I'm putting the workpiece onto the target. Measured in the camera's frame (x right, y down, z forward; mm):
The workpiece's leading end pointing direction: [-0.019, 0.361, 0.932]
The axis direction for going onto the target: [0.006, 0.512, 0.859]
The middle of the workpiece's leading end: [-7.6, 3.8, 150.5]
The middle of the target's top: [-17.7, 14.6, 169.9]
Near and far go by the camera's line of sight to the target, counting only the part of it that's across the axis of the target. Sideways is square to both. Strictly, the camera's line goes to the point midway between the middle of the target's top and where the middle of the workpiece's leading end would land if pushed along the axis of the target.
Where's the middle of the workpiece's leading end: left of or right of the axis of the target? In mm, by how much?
Right, 9.9 mm

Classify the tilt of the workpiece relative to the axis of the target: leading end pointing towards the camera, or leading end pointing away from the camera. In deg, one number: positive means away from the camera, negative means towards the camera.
10

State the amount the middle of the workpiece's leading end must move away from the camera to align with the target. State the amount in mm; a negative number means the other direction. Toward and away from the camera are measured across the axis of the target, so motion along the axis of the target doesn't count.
2.4
